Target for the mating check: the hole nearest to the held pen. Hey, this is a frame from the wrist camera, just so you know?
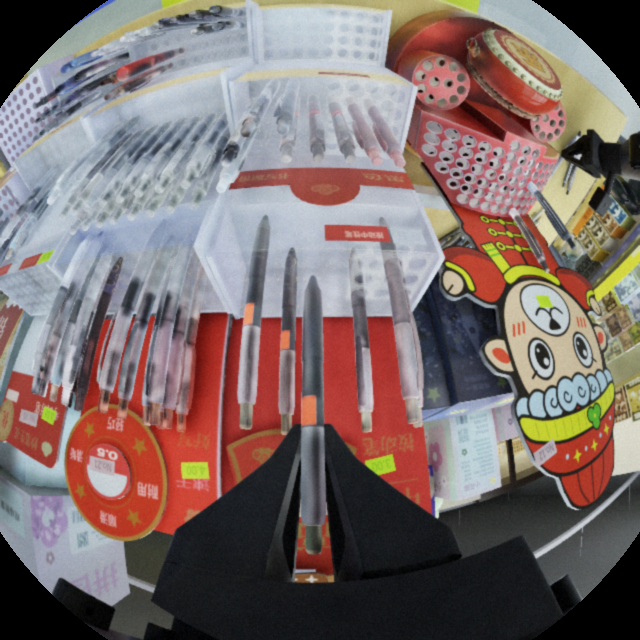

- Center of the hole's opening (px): (313,262)
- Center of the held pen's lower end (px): (312,276)
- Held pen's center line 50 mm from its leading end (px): (312,348)
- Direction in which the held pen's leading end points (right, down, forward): [-0.01, -0.80, 0.59]
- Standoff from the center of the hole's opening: 9 mm
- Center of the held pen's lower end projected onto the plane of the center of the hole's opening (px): (312,265)
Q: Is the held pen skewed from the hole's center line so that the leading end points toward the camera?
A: No
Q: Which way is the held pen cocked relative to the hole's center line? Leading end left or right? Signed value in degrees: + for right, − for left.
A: 1.0
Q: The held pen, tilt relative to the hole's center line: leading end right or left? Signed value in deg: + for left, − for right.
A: -1.0
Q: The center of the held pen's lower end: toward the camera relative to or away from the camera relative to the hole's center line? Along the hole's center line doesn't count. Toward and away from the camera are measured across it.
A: Away
